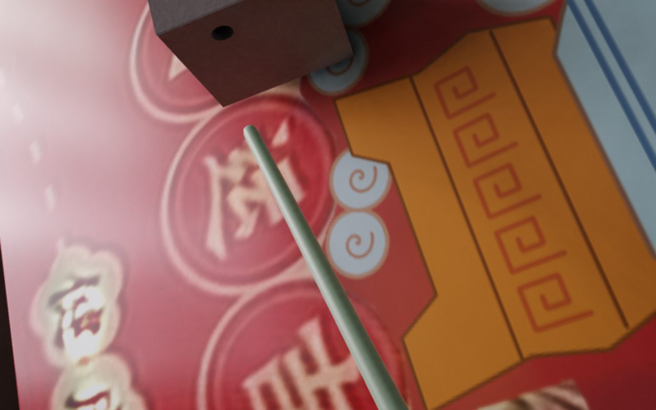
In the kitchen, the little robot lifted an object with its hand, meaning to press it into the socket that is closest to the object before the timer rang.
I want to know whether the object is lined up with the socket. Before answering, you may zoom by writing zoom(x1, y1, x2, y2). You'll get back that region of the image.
zoom(80, 0, 360, 280)
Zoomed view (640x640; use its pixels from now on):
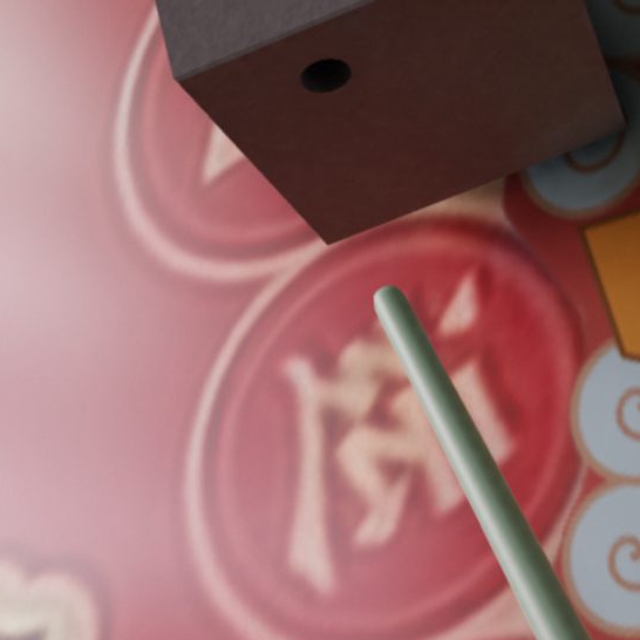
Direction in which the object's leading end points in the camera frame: [-0.42, -0.73, 0.54]
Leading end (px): (385, 292)
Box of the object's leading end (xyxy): [369, 280, 399, 304]
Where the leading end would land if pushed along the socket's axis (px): (319, 59)
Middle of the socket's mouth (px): (325, 76)
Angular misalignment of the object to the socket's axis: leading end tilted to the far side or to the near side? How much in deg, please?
Far side, 15.6 degrees
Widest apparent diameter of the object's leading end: 31 px
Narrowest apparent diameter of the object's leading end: 22 px
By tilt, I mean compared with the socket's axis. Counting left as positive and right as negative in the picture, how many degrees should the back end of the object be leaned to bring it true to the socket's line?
8.7°
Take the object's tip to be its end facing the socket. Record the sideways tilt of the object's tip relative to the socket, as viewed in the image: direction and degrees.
Left, 8.7°
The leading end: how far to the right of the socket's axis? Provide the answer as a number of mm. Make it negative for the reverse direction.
-0.2
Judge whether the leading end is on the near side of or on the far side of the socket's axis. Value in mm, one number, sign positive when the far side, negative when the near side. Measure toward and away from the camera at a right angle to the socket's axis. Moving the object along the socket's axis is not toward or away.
-3.5
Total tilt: 17.8 degrees
